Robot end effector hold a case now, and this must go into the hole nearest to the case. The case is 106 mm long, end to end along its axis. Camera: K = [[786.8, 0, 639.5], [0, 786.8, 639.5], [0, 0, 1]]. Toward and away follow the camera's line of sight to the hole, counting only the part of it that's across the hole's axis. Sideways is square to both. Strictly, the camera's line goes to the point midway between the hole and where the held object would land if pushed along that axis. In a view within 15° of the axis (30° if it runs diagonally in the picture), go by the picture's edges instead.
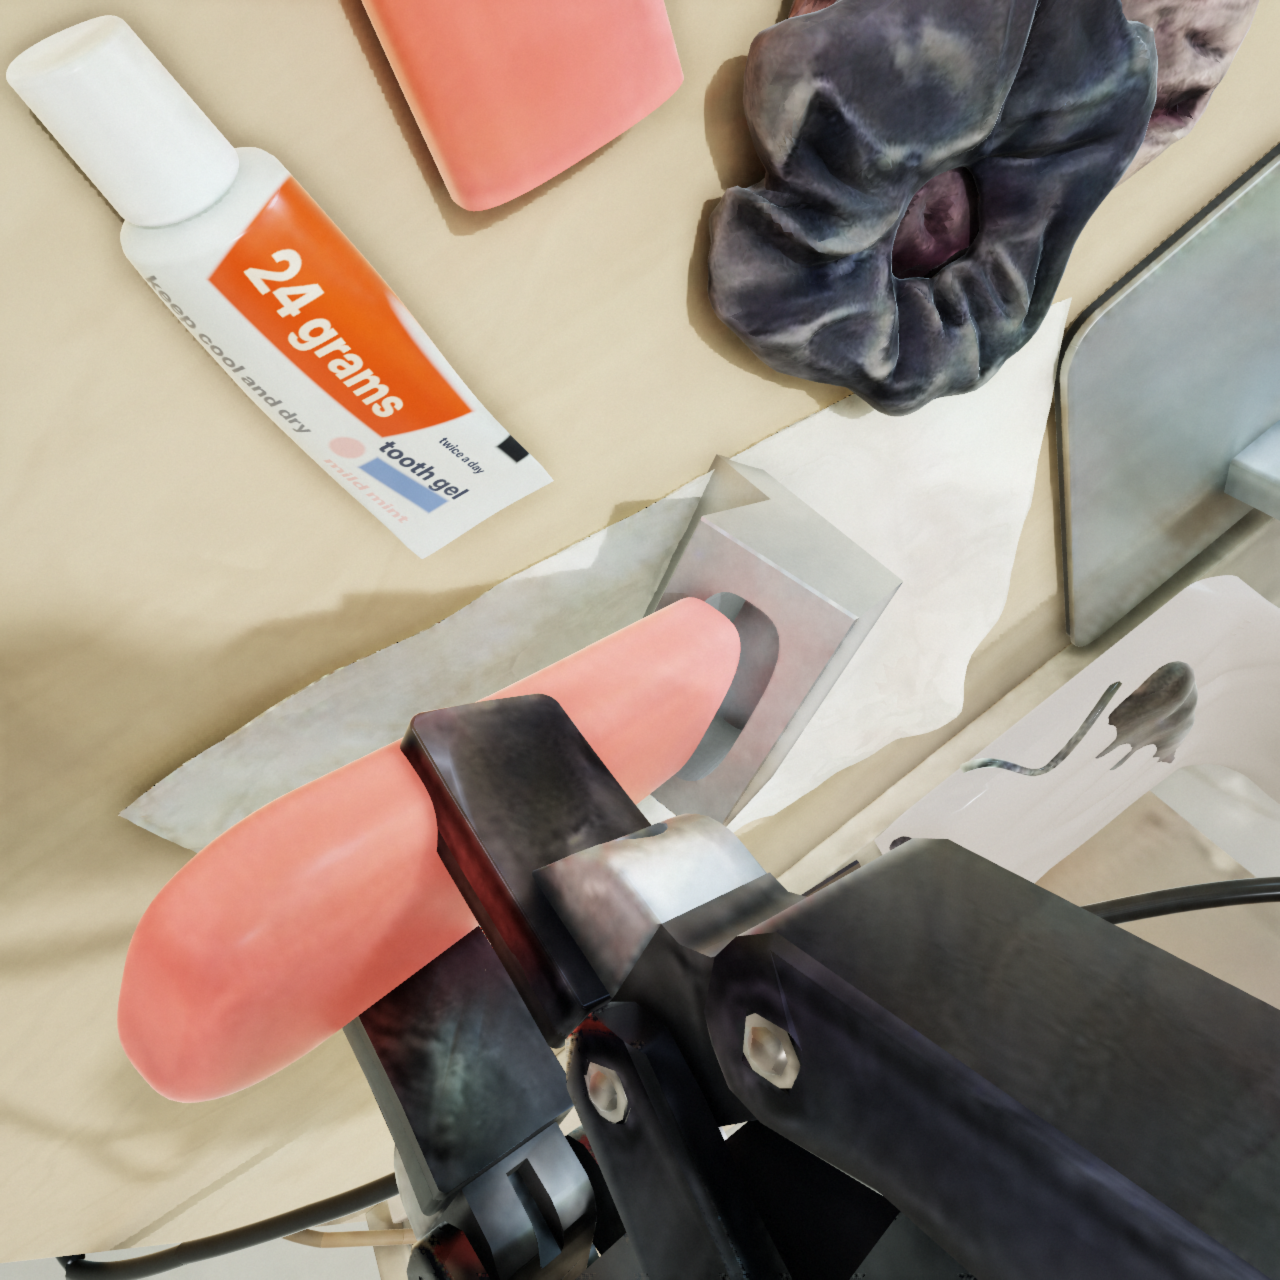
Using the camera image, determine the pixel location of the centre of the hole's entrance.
(707, 691)

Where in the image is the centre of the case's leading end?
(675, 692)

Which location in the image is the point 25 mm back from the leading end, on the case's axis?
(612, 733)

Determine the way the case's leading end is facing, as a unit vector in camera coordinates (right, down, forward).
[0.49, -0.24, 0.84]

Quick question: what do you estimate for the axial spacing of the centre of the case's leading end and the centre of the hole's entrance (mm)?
3

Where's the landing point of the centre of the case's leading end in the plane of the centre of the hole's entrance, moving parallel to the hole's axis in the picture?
(681, 689)

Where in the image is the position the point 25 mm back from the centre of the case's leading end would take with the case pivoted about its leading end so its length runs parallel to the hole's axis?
(612, 733)

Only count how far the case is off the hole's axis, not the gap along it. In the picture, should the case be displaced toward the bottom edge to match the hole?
Yes

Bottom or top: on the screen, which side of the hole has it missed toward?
top

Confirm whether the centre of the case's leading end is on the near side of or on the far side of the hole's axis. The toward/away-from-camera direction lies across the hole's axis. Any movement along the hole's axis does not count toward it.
Far side

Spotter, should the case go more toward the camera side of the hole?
Yes

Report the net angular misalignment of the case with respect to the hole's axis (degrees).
0
